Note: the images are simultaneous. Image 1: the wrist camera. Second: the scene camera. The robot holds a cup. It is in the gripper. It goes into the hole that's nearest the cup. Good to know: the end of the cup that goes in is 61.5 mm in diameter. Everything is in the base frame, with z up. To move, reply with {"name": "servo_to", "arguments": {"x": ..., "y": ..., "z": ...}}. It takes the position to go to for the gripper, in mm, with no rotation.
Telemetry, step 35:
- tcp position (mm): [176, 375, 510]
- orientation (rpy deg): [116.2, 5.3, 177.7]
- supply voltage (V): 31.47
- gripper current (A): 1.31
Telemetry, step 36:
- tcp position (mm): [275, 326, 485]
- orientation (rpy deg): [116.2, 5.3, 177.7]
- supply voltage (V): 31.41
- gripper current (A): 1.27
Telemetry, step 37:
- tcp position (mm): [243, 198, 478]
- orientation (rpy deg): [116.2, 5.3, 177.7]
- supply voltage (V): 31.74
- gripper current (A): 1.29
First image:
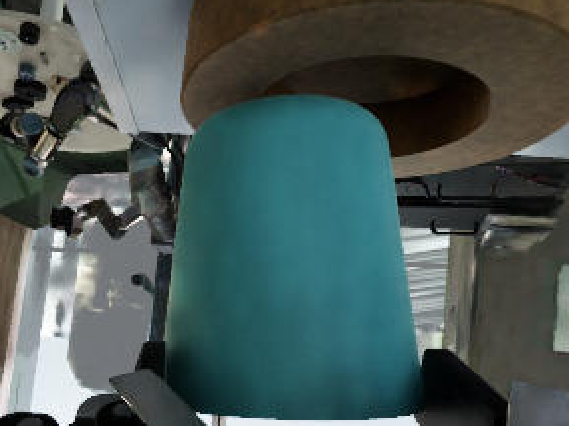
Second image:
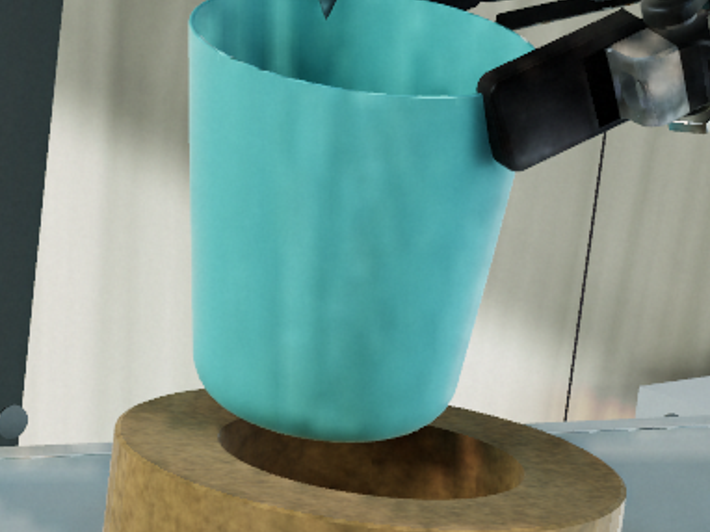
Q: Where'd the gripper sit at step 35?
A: [176, 375, 510]
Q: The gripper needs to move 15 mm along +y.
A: {"name": "servo_to", "arguments": {"x": 243, "y": 213, "z": 478}}
